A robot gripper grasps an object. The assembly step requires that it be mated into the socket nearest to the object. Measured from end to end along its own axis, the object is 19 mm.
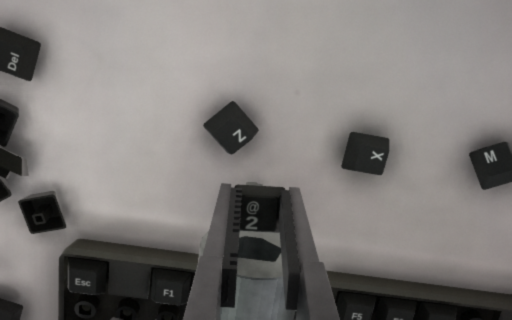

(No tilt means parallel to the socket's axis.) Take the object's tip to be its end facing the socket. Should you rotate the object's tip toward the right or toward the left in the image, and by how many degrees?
Toward the left, 4°

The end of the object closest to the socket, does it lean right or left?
It leans right.

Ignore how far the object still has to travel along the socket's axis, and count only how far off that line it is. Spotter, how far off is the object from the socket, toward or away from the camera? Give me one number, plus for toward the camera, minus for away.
+3.2 mm

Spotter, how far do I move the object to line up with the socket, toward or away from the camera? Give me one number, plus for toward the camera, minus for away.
-3.2 mm
